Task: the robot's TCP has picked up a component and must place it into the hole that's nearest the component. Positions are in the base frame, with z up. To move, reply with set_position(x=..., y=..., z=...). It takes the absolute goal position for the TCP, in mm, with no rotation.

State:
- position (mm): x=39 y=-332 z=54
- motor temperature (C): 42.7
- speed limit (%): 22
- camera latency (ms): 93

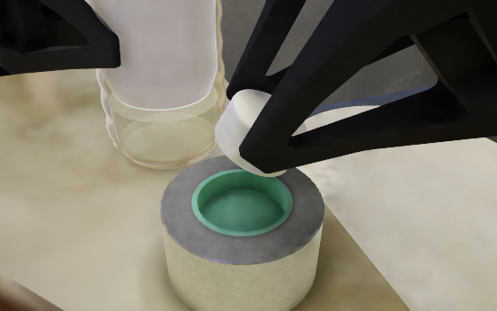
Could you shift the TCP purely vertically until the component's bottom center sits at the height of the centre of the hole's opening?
set_position(x=39, y=-332, z=38)
